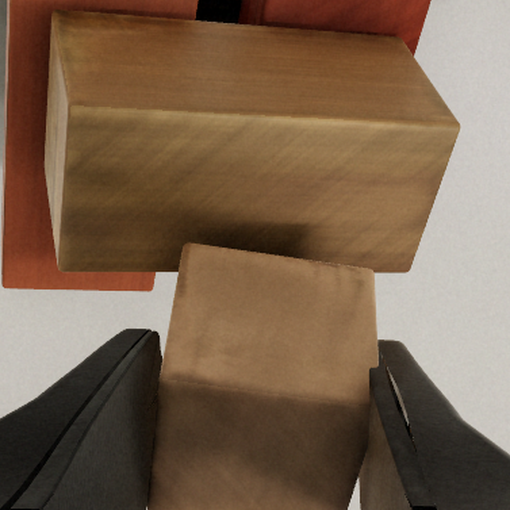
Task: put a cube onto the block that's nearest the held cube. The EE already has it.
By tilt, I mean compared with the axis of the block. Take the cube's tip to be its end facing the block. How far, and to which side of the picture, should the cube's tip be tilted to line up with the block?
15° to the left
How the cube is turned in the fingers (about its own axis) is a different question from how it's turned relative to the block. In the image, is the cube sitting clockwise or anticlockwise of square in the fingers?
clockwise
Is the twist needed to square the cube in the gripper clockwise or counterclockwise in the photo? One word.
counterclockwise
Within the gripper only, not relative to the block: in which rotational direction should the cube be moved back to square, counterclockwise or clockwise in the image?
Counterclockwise
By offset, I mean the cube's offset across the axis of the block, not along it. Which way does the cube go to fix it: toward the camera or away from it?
Toward the camera, 18.4 mm.
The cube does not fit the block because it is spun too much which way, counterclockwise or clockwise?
counterclockwise
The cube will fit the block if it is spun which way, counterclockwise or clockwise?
clockwise
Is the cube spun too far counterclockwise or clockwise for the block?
Counterclockwise
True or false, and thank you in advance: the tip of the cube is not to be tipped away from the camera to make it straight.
True
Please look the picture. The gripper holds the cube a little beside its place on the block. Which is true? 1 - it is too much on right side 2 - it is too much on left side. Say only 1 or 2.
2
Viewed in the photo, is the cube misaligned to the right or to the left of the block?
Left
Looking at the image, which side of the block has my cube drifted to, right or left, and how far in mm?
Left, 5.4 mm
